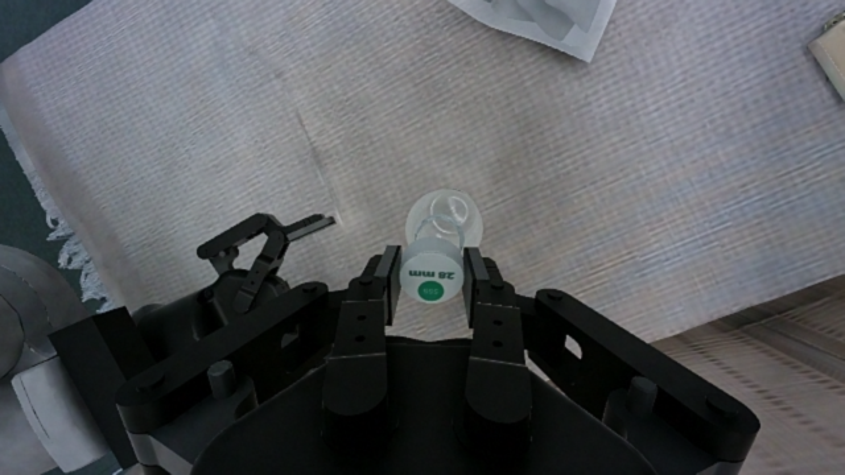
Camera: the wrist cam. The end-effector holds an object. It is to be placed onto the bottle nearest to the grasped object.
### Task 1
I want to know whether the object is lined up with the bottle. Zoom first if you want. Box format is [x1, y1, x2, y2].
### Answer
[350, 180, 490, 320]
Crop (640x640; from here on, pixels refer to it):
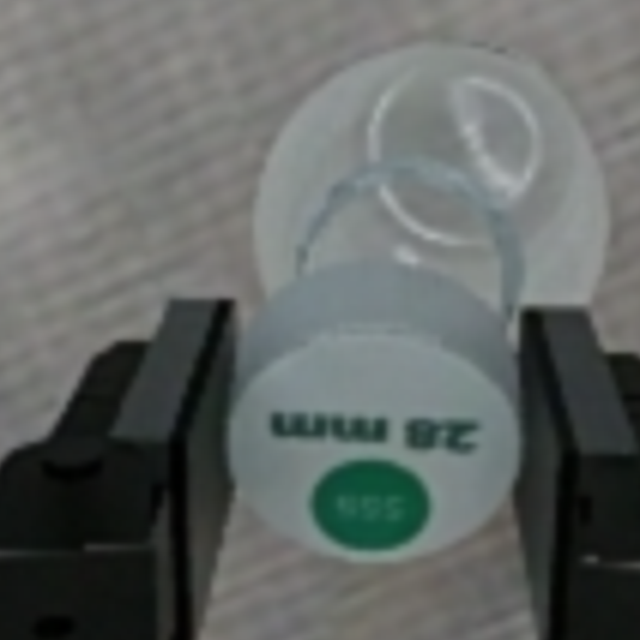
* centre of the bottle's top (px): x=400, y=289
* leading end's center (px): x=375, y=378
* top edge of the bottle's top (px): x=401, y=190
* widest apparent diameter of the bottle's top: 200 px
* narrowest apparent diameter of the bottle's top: 194 px
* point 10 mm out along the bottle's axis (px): x=394, y=301

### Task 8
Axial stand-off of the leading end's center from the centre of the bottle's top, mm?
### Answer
Unclear from nearly end-on: probably 24 to 44 mm. A look from the side would help.
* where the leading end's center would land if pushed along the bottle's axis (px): x=398, y=326
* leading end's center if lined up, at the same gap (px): x=377, y=335

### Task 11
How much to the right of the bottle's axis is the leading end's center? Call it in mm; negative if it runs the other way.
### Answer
-0.2

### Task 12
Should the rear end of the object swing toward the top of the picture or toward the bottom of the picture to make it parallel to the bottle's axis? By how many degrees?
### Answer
23 deg up

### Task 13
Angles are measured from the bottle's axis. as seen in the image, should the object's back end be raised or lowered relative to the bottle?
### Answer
it should be raised.

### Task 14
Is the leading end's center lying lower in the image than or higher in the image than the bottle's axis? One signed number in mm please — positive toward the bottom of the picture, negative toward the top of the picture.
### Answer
+4.9

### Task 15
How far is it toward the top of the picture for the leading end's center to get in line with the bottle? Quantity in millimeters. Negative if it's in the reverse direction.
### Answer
+4.9
